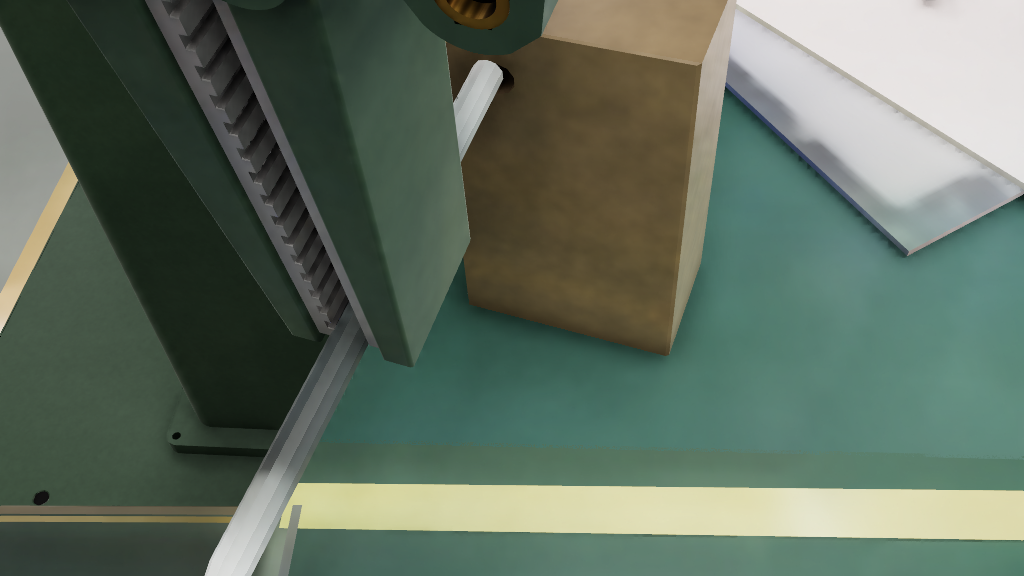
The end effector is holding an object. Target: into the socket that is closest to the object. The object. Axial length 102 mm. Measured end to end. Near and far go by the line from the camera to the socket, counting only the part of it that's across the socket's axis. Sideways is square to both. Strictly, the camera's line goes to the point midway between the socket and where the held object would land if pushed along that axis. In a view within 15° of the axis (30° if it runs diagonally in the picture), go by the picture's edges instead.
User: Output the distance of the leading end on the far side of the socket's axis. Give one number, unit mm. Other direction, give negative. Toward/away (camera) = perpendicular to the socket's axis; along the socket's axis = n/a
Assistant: -4
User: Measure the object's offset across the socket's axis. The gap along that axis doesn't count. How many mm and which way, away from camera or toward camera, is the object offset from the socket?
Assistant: 4 mm toward the camera.
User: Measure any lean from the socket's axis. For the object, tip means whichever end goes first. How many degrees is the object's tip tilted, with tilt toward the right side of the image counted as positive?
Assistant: -3.1°
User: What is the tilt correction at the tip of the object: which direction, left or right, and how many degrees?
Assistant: Right, 3.1°
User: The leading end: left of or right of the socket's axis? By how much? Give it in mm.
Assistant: left, 2 mm
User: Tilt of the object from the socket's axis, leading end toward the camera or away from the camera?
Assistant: toward
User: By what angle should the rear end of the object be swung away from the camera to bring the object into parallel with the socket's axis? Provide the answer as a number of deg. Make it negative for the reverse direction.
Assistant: -5.5
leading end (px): (490, 68)
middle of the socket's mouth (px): (497, 79)
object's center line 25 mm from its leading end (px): (434, 175)
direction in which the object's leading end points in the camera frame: [0.34, -0.79, 0.51]
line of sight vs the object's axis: 48.9 degrees
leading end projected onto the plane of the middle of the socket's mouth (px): (495, 59)
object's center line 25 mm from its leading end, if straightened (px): (432, 162)
